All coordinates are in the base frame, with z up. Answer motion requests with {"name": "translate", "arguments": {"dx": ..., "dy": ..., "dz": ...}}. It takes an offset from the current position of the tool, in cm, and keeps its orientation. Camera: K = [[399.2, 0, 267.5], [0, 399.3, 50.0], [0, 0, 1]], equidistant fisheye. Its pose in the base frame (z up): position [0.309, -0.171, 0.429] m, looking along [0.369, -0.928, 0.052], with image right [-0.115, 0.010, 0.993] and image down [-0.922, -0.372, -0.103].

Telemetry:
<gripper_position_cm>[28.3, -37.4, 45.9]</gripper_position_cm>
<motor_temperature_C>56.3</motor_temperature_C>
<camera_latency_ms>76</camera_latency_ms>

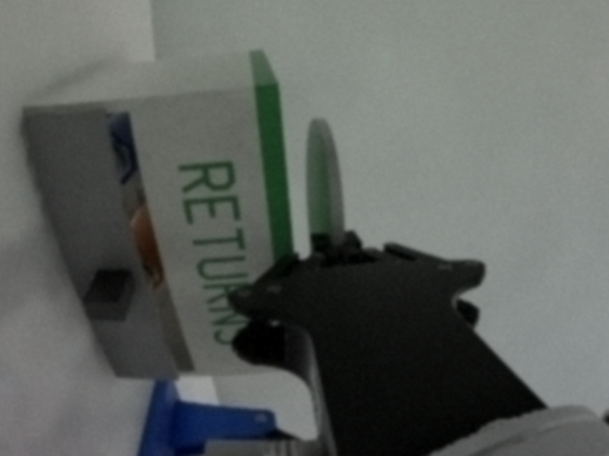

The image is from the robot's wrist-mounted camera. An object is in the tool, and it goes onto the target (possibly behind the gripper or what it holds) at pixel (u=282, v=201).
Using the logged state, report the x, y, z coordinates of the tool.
[28.3, -37.4, 45.9]
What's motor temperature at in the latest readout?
56.3 C
